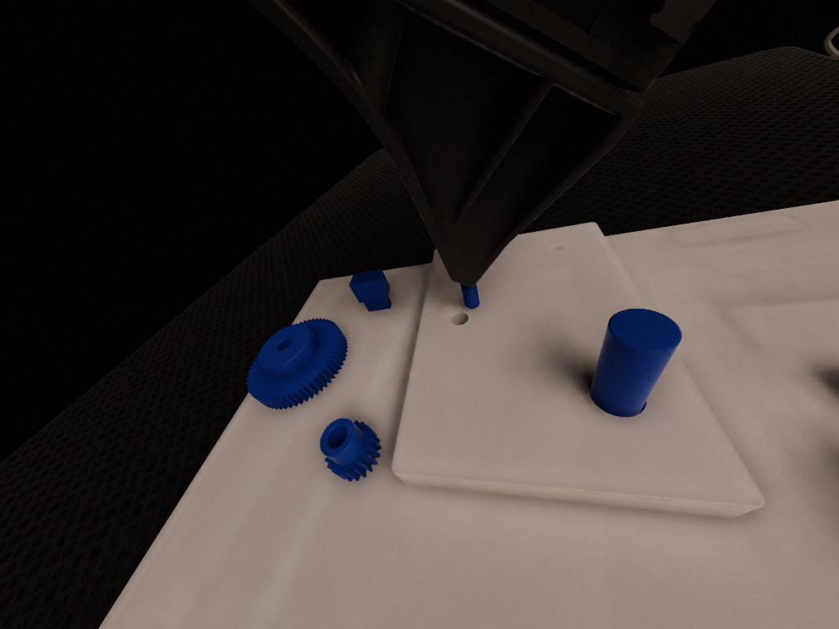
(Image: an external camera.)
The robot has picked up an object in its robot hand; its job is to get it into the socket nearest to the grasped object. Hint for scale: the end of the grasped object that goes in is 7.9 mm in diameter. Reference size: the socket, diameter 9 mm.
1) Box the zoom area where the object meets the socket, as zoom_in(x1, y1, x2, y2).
zoom_in(410, 270, 510, 370)
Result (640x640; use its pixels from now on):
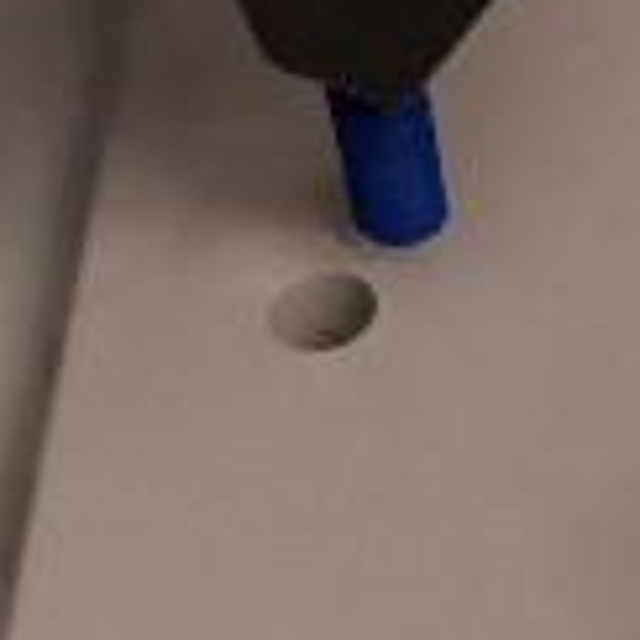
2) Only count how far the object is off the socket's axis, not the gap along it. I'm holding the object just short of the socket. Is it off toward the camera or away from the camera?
It's off away from the camera.
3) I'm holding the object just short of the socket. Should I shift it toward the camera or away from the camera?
I should shift it toward the camera.
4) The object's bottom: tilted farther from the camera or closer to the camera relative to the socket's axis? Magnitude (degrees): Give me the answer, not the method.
0°
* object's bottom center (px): (401, 217)
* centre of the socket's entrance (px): (321, 310)
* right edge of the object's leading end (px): (448, 206)
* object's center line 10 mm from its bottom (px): (384, 128)
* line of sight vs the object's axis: 47°
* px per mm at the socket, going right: 12.0
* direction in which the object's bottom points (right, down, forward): [0.27, 0.69, 0.67]
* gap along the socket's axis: 1.6 mm
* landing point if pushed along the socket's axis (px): (404, 230)
